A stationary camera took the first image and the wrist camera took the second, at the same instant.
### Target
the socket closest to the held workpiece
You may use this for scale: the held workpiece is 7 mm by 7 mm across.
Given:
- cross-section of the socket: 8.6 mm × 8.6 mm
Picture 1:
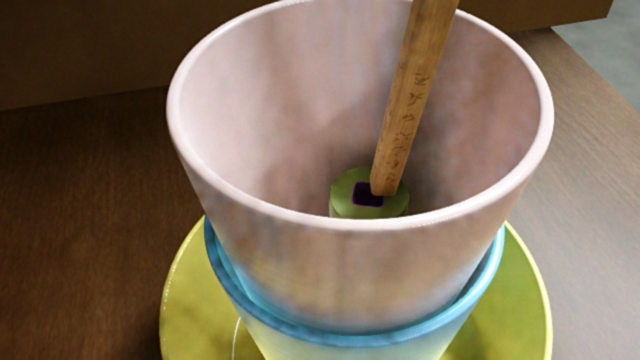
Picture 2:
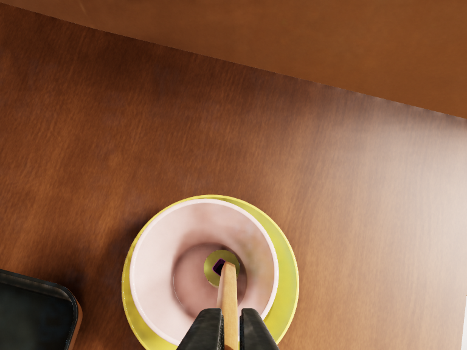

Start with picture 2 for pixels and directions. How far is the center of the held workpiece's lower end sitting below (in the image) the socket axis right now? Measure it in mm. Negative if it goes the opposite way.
0.3

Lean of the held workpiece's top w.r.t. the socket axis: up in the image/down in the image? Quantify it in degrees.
11° down

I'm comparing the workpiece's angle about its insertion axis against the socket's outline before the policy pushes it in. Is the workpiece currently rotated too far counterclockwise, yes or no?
Yes.
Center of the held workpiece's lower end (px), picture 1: (382, 186)
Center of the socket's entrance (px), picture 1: (368, 194)
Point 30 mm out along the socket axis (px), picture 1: (373, 110)
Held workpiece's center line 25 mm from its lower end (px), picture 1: (398, 130)
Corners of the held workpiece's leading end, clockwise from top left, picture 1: (368, 176), (392, 175), (396, 196), (371, 197)
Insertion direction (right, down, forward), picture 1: [0.03, 0.68, 0.73]
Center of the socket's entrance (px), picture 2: (221, 267)
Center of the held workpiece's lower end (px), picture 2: (228, 268)
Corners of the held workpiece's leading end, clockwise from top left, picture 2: (225, 260), (236, 265), (231, 275), (220, 271)
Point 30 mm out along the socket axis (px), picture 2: (220, 262)
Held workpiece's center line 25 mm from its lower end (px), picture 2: (228, 272)
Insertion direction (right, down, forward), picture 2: [-0.01, 0.28, 0.96]
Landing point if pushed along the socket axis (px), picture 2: (228, 268)
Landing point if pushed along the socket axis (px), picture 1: (382, 189)
